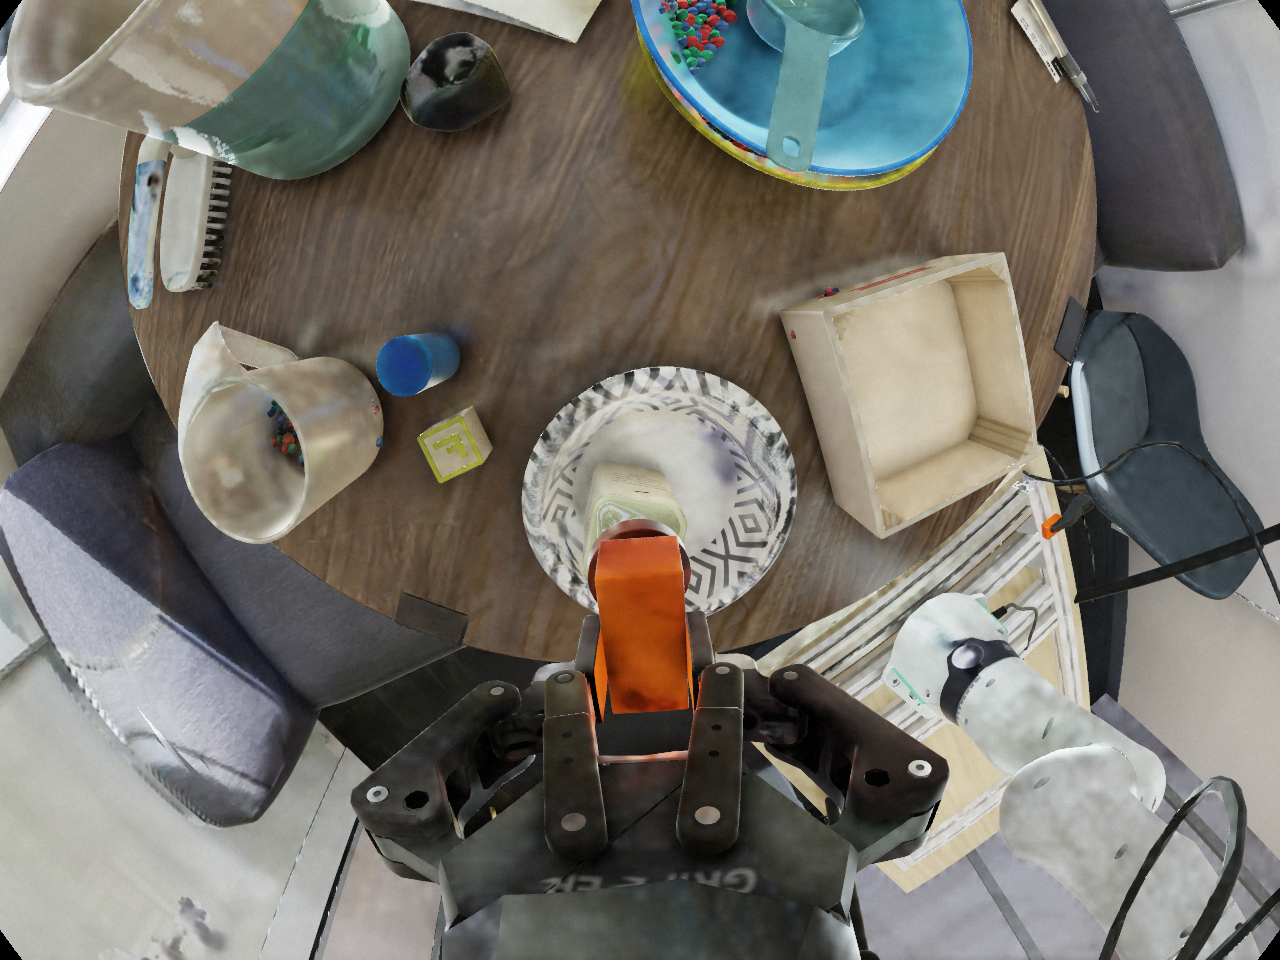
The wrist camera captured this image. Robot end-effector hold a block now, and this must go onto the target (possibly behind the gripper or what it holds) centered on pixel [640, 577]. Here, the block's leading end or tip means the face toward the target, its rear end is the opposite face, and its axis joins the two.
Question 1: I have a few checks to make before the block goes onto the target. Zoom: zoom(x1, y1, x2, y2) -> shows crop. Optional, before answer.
zoom(520, 460, 780, 720)
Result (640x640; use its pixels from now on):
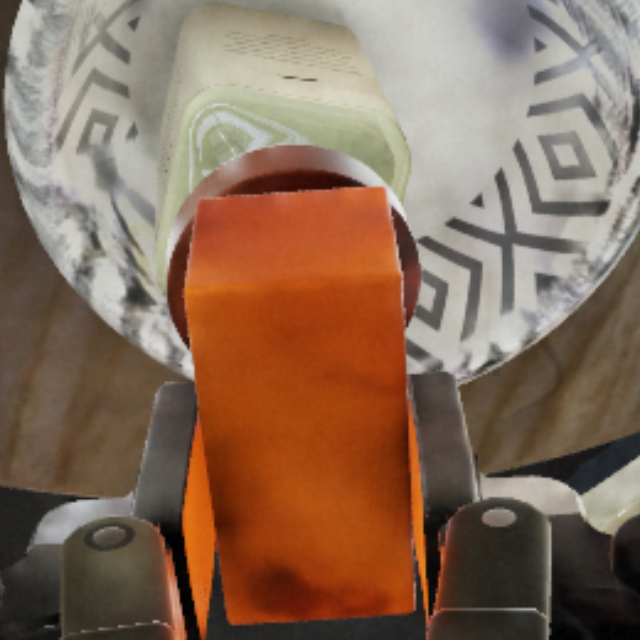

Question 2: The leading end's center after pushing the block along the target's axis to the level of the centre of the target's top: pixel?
(294, 305)

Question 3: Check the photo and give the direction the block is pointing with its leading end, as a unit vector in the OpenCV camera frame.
[-0.01, -0.31, 0.95]

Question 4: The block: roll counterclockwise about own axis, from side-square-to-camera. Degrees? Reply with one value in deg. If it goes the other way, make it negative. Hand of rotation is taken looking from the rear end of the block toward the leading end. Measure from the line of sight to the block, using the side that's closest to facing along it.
+3

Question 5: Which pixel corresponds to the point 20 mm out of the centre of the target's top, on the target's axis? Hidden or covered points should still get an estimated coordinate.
(308, 347)

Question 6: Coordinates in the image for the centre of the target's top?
(295, 288)

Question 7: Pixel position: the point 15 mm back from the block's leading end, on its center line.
(306, 412)

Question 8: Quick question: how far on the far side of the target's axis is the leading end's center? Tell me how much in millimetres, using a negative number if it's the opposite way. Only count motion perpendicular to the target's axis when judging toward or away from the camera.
+3.1

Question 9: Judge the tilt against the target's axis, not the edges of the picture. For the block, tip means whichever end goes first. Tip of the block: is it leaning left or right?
Right.

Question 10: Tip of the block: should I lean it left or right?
Left.

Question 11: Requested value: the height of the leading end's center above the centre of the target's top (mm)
18.4 mm

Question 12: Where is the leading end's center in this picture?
(305, 359)

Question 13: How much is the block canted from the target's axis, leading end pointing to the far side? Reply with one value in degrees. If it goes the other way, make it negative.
0

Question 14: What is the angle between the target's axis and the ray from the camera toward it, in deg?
28°
